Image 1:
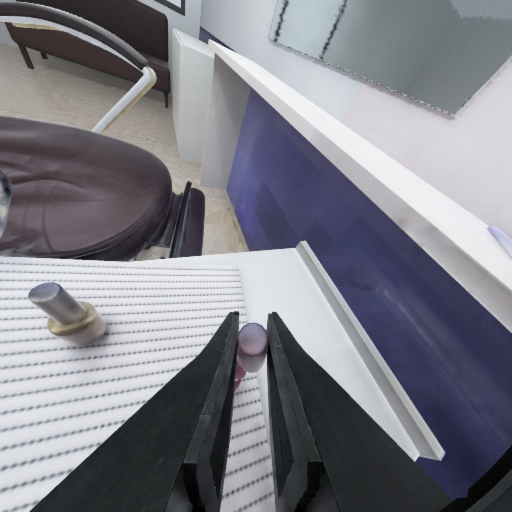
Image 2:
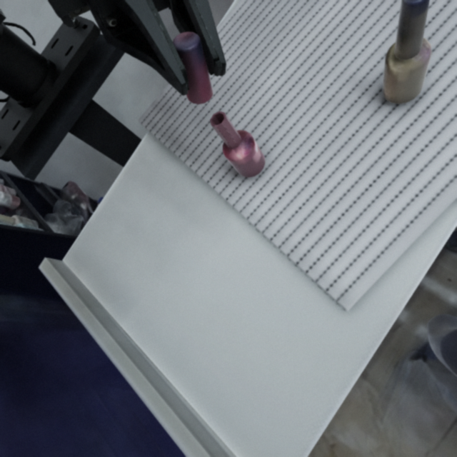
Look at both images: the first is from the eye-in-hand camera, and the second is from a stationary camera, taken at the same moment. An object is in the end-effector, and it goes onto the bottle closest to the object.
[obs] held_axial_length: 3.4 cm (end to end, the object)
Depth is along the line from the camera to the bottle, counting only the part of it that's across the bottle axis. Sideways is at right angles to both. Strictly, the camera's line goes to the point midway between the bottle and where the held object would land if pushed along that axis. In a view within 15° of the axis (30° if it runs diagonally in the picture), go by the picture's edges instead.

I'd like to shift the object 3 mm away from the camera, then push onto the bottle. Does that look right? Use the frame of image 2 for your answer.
No. Tilt the object's tail end 17° left, pivoting on its leading end. Then make that move, and slide it straight on.
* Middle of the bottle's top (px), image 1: (238, 368)
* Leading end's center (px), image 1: (251, 356)
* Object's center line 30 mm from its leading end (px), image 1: (253, 340)
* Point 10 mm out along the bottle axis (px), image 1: (242, 366)
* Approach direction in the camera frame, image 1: [-0.33, 0.61, 0.72]
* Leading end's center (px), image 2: (200, 95)
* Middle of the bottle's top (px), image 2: (218, 119)
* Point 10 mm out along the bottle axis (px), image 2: (211, 110)
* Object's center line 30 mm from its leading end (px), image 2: (187, 46)
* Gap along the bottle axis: 27 mm
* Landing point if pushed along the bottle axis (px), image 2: (219, 121)
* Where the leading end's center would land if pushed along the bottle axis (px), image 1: (239, 364)

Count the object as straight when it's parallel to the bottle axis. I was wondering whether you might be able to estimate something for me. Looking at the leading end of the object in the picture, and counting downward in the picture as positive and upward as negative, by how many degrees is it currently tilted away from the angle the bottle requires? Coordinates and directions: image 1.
+10°

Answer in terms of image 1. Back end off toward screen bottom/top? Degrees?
Toward screen top, 10°
